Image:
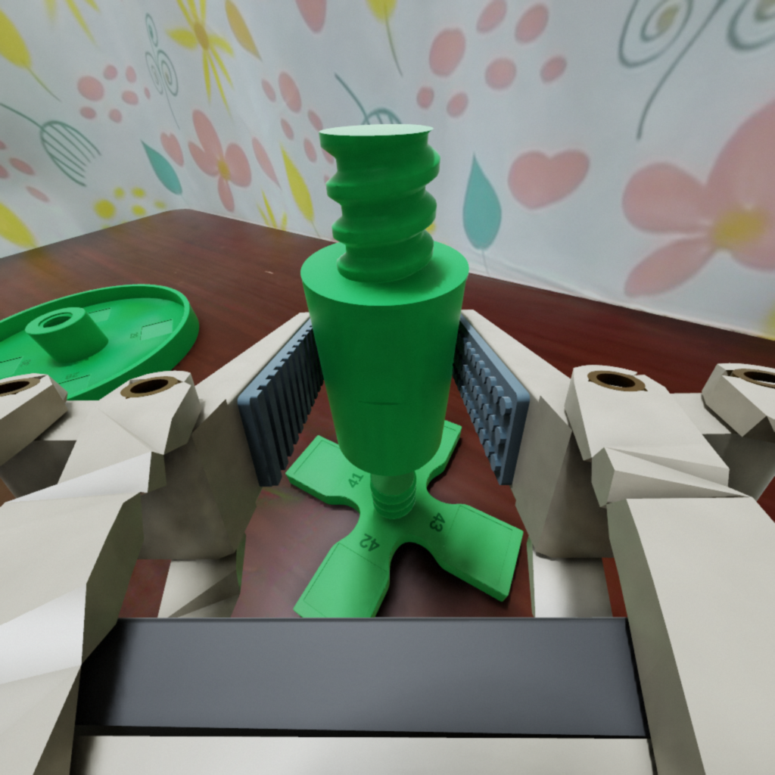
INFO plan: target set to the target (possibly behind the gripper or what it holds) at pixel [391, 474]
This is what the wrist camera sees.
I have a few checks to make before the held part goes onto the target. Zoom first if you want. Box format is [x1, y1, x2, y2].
[190, 210, 550, 570]
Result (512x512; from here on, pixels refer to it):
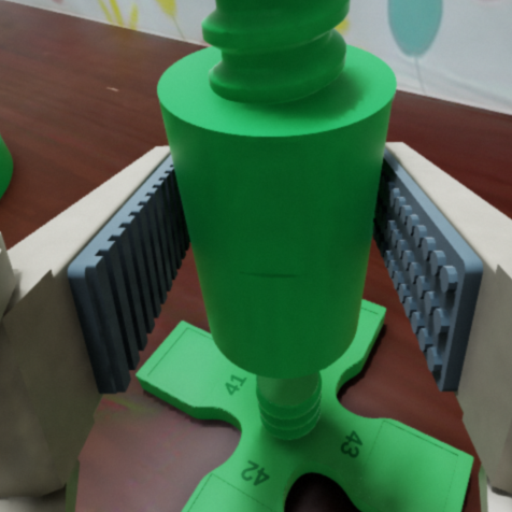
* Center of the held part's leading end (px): (283, 312)
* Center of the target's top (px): (287, 376)
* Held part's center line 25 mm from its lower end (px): (281, 248)
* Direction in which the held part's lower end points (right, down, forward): [0.02, 0.72, 0.69]
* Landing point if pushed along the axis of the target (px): (287, 381)

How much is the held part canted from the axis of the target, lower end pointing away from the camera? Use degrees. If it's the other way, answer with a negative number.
-1

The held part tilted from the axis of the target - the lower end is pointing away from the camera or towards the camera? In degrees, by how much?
1 deg towards

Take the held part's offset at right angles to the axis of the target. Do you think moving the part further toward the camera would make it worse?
Yes

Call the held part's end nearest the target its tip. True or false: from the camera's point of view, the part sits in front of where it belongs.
True

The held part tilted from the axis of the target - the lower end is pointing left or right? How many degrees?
1 deg left

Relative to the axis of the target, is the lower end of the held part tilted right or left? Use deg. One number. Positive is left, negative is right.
1
